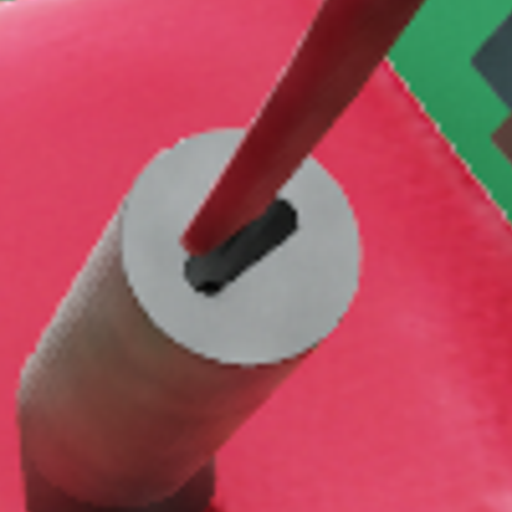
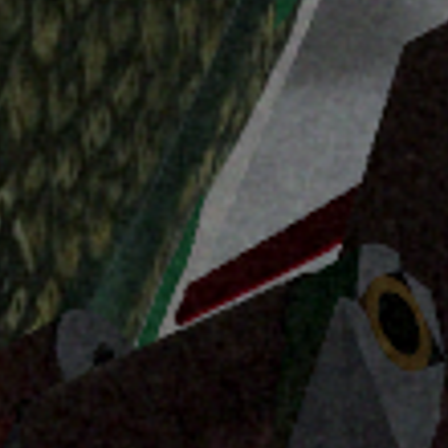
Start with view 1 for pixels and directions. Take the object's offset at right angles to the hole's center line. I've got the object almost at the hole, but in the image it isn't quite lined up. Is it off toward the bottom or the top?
bottom
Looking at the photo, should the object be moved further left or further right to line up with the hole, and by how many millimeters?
Further right, 4 mm
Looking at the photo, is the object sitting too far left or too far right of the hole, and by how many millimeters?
Too far left, 4 mm
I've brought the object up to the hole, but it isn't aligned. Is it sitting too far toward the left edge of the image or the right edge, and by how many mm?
The left edge, 4 mm
